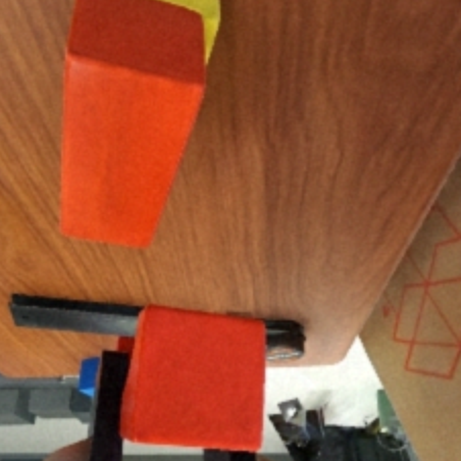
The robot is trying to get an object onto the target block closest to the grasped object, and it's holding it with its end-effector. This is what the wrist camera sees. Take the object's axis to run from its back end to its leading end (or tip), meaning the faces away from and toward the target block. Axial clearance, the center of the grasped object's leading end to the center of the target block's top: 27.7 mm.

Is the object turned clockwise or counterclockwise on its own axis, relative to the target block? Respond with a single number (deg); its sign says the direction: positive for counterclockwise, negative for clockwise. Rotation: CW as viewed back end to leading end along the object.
-0.3

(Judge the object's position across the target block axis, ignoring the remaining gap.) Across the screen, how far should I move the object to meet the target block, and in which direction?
18 mm to the left

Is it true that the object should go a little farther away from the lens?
No

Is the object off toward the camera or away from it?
away

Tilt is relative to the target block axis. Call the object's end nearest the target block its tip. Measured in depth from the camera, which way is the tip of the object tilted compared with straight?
Toward the camera

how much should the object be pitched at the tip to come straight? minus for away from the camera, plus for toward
-14.0°

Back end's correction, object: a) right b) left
a

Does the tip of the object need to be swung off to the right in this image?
No.

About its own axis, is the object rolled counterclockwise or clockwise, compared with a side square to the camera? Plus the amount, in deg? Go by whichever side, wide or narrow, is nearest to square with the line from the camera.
clockwise, 13.3°

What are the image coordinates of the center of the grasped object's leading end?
(177, 331)

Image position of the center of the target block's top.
(118, 178)

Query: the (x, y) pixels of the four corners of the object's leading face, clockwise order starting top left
(145, 302), (268, 319), (195, 348), (116, 339)

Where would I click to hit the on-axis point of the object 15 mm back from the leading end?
(172, 383)

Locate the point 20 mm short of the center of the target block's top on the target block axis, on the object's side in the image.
(111, 241)

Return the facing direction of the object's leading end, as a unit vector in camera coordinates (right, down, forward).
[0.08, -0.95, 0.29]

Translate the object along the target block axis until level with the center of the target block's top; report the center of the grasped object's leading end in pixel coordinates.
(177, 252)
